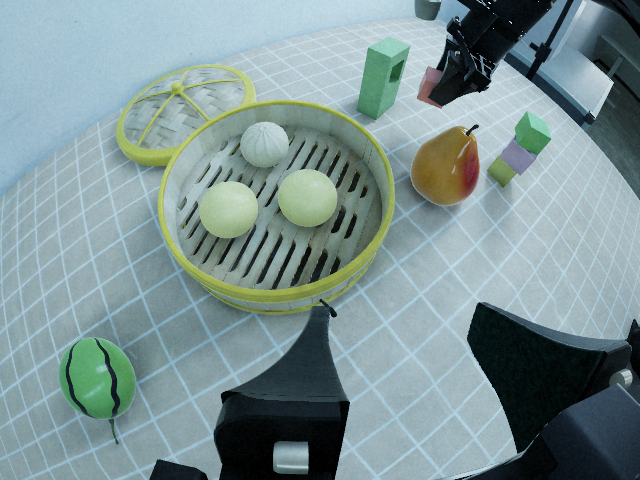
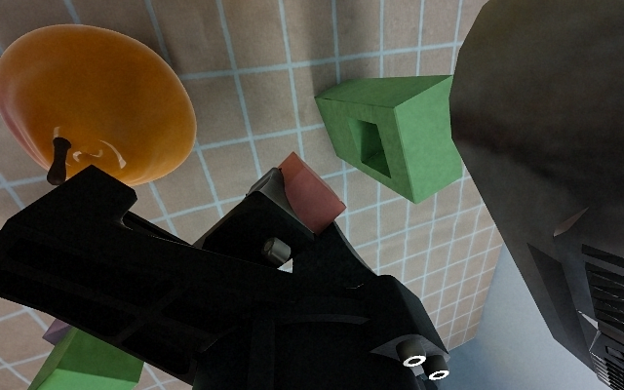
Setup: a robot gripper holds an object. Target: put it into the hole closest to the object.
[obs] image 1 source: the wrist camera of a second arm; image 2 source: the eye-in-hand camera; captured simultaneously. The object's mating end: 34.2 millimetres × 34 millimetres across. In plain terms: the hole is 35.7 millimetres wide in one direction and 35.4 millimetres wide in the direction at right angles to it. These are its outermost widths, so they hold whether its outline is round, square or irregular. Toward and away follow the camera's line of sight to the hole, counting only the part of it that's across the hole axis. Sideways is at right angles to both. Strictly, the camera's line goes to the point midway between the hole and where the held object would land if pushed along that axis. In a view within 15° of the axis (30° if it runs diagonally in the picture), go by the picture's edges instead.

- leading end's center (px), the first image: (422, 82)
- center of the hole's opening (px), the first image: (395, 73)
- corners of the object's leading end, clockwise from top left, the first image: (428, 65), (425, 79), (416, 99), (419, 84)
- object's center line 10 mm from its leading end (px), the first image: (429, 85)
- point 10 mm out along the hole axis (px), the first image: (402, 77)
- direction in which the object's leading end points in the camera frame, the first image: [-0.94, -0.34, 0.04]
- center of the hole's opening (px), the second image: (367, 146)
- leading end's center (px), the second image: (319, 177)
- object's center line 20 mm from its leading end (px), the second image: (294, 201)
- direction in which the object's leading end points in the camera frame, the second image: [0.71, -0.69, -0.12]
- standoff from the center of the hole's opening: 3.8 cm
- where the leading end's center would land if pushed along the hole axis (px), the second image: (374, 145)
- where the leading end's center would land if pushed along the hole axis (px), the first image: (396, 69)
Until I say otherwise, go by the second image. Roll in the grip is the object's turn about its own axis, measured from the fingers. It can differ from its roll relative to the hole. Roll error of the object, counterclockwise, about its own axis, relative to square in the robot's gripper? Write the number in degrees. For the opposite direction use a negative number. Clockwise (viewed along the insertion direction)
3
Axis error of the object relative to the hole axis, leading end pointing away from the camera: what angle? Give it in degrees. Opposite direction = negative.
-12
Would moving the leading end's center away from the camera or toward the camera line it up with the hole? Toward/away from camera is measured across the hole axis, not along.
away
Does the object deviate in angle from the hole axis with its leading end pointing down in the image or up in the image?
up
